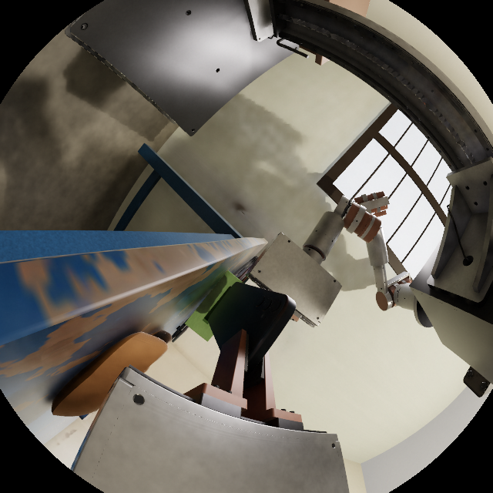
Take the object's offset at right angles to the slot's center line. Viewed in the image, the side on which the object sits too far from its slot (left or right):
Right
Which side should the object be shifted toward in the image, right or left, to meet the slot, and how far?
Left, 6.7 mm
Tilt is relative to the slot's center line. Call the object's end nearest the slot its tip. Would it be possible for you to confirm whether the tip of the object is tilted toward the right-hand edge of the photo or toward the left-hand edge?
It is tilted toward the left-hand edge.
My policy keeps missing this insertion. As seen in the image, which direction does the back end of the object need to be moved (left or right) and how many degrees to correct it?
Left, 9 degrees
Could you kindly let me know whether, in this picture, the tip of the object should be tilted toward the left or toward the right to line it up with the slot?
The tip should be tilted toward the right.
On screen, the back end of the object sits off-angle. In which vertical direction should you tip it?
Up
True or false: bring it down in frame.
True
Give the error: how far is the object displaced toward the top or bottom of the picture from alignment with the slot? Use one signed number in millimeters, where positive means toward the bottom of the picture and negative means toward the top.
-3.8 mm
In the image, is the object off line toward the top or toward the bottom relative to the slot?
Toward the top
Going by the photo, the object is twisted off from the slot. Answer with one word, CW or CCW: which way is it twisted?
CCW
